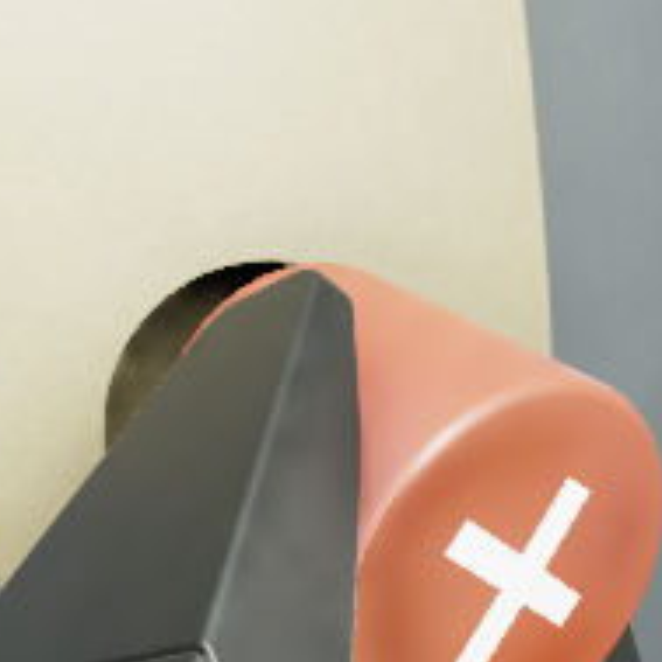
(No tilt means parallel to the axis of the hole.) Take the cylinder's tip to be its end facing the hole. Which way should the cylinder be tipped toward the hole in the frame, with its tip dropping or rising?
dropping
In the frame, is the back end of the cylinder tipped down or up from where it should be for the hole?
down
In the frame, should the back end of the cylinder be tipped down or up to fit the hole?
up
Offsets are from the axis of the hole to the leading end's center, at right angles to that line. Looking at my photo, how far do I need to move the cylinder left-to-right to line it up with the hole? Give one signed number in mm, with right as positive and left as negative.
-1.6 mm
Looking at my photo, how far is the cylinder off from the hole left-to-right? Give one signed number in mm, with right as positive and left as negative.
+1.6 mm
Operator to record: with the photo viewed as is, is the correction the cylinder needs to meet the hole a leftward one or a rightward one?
Leftward
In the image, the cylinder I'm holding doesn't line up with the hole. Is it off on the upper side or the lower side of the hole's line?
upper
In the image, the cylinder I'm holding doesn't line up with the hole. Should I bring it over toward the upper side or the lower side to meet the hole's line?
lower
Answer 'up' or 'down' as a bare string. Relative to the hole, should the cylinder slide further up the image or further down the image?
down
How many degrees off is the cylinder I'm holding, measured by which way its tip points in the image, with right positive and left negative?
-12°
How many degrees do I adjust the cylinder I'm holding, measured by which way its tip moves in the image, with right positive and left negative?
12°
